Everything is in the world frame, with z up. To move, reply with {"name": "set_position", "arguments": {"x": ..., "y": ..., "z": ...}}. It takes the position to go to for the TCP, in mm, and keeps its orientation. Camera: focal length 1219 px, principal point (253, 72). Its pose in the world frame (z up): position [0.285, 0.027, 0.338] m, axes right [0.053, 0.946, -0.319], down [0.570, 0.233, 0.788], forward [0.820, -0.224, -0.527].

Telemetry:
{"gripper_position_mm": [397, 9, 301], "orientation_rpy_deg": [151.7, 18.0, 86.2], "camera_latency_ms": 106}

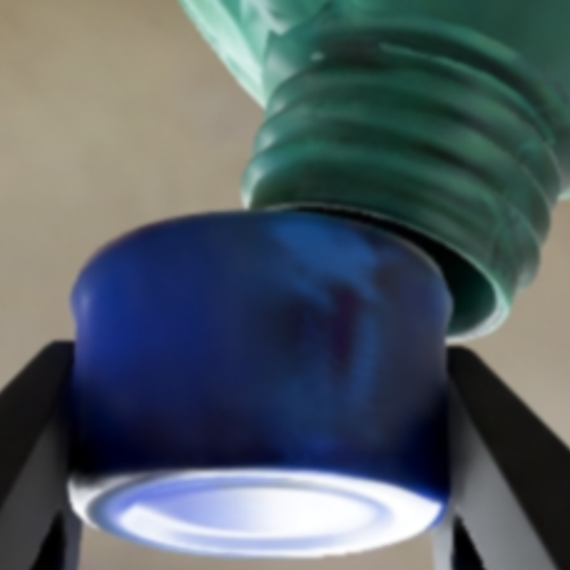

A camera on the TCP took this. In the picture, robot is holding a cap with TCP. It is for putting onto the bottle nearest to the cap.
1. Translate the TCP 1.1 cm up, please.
{"name": "set_position", "arguments": {"x": 397, "y": 9, "z": 312}}
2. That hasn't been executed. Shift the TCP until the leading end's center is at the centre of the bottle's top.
{"name": "set_position", "arguments": {"x": 402, "y": 18, "z": 294}}
